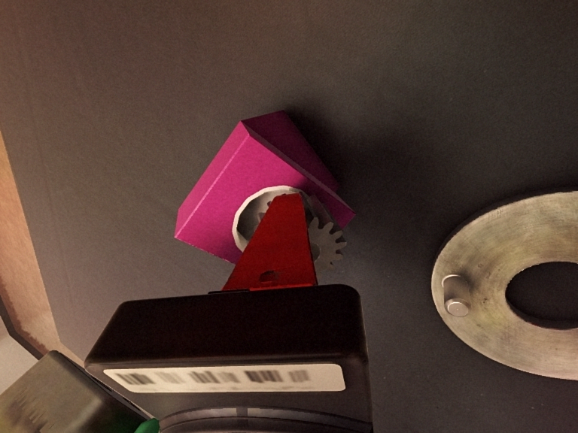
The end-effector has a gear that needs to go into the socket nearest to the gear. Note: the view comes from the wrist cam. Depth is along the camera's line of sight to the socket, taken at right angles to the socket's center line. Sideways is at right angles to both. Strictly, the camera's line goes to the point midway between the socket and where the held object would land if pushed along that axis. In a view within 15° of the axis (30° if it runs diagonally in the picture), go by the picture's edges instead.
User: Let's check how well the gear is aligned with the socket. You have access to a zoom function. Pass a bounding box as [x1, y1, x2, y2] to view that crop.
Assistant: [170, 90, 380, 300]
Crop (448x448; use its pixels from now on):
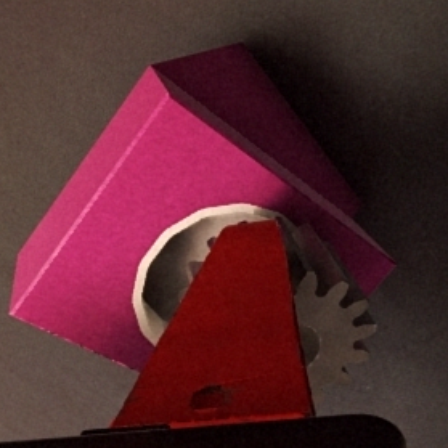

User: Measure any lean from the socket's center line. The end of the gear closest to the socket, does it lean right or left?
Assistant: It leans right.

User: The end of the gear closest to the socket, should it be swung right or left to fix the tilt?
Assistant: It should be swung left.

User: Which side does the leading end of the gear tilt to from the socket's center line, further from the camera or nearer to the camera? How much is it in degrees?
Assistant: Nearer, 4°

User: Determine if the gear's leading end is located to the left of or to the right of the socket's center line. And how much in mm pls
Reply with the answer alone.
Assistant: Right, 8 mm

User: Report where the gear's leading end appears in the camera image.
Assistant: x=260, y=287

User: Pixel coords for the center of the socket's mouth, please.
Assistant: x=228, y=291

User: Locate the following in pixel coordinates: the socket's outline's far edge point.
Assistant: x=260, y=351

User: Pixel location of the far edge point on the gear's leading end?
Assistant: x=285, y=340

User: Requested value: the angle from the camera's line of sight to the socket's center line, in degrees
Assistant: 34°

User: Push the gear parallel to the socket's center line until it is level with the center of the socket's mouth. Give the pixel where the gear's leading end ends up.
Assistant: x=255, y=279

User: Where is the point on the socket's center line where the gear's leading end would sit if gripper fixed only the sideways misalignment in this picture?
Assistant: x=232, y=300
